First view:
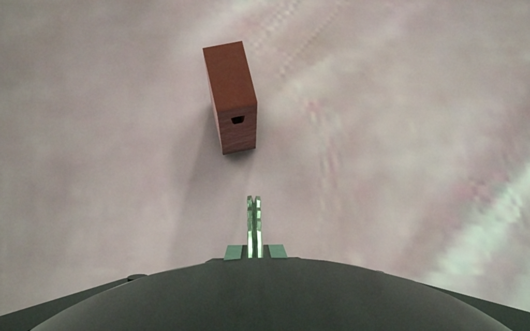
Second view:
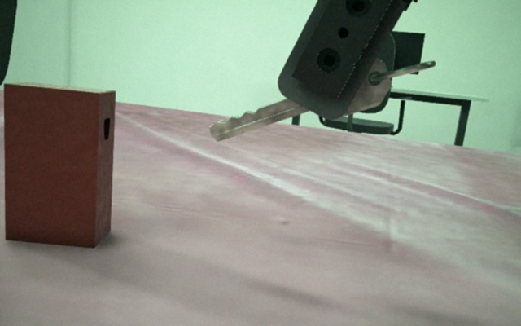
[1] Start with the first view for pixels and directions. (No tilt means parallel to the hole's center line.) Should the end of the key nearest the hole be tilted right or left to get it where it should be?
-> left
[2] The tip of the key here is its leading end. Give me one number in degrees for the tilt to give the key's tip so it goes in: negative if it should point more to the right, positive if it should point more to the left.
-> +9°
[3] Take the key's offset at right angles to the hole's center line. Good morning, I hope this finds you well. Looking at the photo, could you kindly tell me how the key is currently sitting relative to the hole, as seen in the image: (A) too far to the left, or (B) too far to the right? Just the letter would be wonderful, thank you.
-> A
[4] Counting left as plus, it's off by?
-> 1.0 mm
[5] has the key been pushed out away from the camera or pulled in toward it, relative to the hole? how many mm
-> pulled in toward the camera, 2.1 mm
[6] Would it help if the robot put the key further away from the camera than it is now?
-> Yes
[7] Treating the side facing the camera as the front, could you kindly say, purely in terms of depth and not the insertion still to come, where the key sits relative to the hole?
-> In front of it
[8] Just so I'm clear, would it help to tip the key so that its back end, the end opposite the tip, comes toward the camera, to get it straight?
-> No
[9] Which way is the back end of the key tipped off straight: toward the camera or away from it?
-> The back end is tipped toward the camera.
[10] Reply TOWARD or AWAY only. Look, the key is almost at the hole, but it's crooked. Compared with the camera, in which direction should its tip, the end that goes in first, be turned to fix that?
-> TOWARD
